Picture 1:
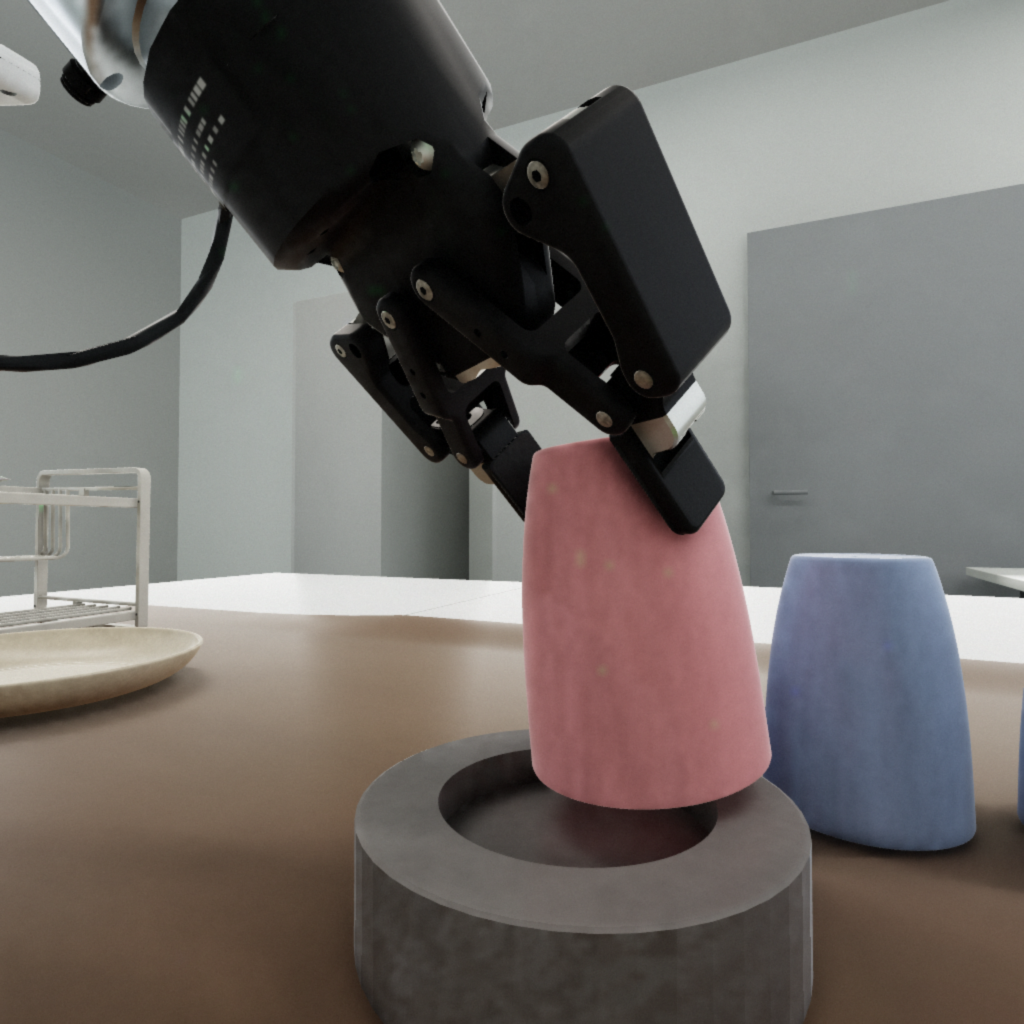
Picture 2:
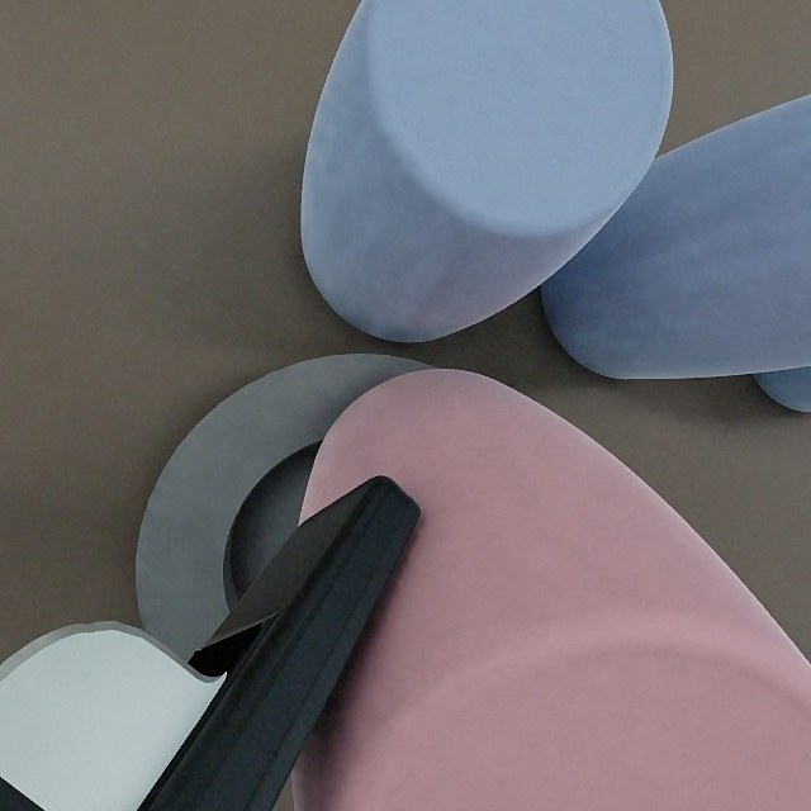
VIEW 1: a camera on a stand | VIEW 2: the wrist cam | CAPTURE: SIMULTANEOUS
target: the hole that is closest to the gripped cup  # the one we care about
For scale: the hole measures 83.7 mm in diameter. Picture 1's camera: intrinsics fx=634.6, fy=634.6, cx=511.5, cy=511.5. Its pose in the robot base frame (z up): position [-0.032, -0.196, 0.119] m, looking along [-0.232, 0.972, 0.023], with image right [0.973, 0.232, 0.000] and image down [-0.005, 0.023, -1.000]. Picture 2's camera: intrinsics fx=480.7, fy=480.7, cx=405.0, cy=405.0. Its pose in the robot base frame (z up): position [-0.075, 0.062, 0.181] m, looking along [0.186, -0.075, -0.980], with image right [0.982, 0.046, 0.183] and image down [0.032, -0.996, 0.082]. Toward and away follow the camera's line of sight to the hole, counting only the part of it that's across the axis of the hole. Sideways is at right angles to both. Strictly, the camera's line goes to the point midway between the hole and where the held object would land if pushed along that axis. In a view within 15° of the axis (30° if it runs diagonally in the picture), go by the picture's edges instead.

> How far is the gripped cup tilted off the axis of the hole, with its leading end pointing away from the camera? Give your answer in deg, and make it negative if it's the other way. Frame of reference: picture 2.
-1

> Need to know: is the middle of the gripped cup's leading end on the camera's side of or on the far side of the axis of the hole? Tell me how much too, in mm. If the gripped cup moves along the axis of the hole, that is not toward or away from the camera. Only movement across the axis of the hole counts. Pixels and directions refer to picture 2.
camera's side, 10 mm

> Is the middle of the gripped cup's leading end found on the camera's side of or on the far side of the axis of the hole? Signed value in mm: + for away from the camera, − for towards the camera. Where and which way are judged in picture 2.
-10

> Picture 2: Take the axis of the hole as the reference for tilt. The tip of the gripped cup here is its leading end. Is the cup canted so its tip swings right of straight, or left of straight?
Right
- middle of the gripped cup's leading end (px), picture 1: (647, 752)
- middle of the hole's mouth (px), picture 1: (575, 794)
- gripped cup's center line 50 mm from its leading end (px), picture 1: (630, 605)
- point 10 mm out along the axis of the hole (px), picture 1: (574, 762)
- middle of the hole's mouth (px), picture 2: (364, 565)
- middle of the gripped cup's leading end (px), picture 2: (439, 497)
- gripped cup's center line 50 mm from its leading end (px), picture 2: (475, 581)
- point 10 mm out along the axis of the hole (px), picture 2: (367, 579)
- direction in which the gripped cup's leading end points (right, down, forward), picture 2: [-0.07, -0.15, 0.99]
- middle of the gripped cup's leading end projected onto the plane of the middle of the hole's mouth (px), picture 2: (434, 491)
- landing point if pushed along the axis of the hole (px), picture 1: (647, 772)
